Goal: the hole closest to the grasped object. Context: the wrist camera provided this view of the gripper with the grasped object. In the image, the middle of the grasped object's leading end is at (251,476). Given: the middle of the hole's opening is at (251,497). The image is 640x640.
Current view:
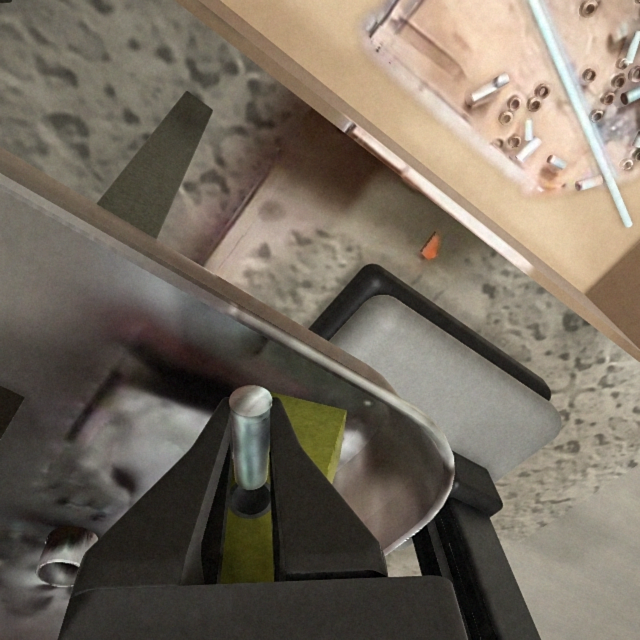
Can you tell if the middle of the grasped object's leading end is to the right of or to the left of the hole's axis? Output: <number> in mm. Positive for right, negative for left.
-0.1
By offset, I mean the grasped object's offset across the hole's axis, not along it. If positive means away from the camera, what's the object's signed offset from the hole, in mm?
+3.3 mm
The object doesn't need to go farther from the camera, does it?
No, it doesn't.
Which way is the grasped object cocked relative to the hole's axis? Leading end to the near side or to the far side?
far side
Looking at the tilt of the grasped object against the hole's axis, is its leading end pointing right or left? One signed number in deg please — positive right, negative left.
0
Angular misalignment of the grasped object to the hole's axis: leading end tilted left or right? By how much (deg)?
0 degrees
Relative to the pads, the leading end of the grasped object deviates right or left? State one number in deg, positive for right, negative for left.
-1
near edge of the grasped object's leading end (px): (251,490)
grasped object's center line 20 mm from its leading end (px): (251,441)
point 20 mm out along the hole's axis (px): (251,461)
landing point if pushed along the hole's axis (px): (251,490)
